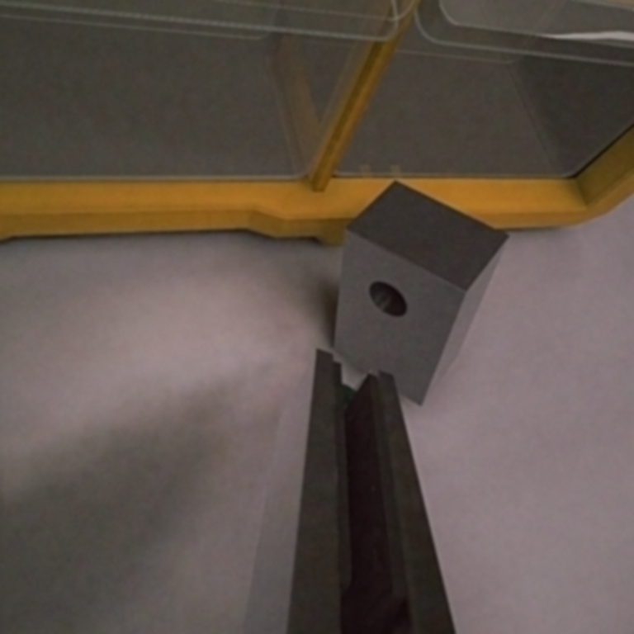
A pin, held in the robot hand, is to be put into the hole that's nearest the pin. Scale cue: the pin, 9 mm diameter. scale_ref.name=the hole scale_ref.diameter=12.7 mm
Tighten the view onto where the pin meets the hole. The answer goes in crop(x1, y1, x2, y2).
crop(300, 240, 500, 440)
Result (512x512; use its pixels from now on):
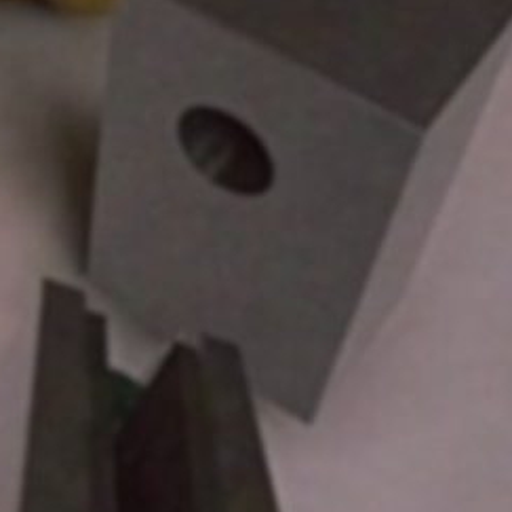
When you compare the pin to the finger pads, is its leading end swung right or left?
Right
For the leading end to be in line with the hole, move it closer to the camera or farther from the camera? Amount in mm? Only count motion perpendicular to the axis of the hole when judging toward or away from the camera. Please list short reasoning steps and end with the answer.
Leading end at (185, 331), hole at (225, 151)
Gap along the axis ≈ 22.4 mm
Pushed straight in, it lands at (300, 189)
Its miss has a component of 19.0 px closer to the camera
Scale that way ≈ 5.5 px/mm
Offset = 19.0 / 5.5 = 3.5 mm
Answer: Farther, 3.5 mm
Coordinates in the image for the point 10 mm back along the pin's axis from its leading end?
(126, 402)
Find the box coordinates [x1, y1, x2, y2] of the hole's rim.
[176, 104, 275, 196]
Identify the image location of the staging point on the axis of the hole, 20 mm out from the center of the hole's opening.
(120, 271)
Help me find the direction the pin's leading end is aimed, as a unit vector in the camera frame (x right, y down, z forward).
[0.61, -0.63, 0.48]
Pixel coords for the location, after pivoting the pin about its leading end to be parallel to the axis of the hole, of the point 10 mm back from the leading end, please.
(127, 402)
